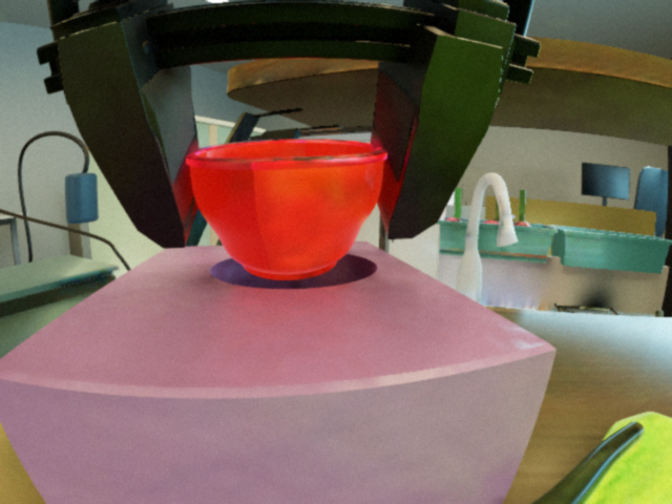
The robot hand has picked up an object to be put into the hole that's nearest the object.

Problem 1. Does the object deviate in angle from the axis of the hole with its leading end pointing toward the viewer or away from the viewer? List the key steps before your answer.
If it were straight, the object would be seen about 79° from end-on
It's seen about 66° from end-on
Its tail end leans 79 - 66 = 13° toward the viewer, so its leading end points away from the viewer
Answer: away
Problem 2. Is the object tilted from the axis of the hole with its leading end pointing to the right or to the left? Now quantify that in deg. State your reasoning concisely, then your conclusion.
Leading end at [289, 257]
20 mm back along its center line: [287, 181]
If it were straight, that would be at [288, 179]
The difference has a component of 1.4 px to the left
At about 4.06 px/mm, that's 1.4 / 4.06 = 0.3 mm
Its tail end leans asin(0.3 / 20) = 1° that way, so its leading end points to the right
Answer: 1° right
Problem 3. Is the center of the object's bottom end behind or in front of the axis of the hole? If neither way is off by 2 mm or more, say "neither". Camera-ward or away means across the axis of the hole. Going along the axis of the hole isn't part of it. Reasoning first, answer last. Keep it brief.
Leading end at [289, 257], hole at [293, 265]
Gap along the axis ≈ 2.7 mm
Pushed straight in, it lands at [289, 268]
Its miss has a component of 2.8 px toward the viewer
Scale that way ≈ 0.84 px/mm
Offset = 2.8 / 0.84 = 3.3 mm
Answer: in front
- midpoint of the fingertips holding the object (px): [288, 210]
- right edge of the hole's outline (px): [374, 263]
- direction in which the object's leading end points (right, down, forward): [-0.02, 0.92, 0.39]
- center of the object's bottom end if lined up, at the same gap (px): [293, 255]
